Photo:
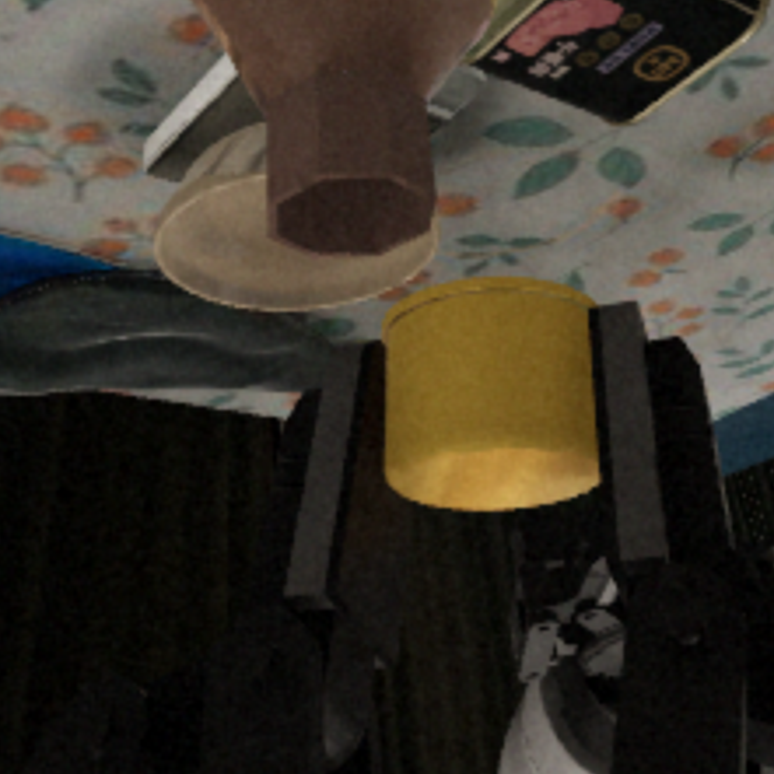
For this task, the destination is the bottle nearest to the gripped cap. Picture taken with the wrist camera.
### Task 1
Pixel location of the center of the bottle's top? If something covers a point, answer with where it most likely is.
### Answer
(352, 218)
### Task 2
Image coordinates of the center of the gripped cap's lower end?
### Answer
(492, 326)
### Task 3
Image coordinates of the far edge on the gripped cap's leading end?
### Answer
(491, 368)
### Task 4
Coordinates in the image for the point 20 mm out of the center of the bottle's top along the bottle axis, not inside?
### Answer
(359, 341)
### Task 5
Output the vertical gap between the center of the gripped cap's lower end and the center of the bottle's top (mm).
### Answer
18.3 mm
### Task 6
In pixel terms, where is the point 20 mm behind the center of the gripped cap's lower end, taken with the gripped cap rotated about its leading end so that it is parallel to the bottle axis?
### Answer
(512, 463)
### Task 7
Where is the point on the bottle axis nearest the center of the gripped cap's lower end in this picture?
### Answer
(358, 330)
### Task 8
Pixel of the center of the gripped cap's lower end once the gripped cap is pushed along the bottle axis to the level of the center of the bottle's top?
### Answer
(477, 217)
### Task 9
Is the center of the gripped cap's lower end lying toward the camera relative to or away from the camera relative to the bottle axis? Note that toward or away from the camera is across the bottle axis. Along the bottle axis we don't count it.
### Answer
Away
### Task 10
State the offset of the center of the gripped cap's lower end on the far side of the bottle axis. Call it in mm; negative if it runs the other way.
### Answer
+4.2
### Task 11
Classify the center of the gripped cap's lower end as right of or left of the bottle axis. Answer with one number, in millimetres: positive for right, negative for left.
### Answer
+19.2
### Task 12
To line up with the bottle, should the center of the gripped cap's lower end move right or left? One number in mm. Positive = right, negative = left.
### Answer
-19.2
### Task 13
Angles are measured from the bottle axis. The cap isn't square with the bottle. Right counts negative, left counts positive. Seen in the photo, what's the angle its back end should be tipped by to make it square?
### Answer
-6°
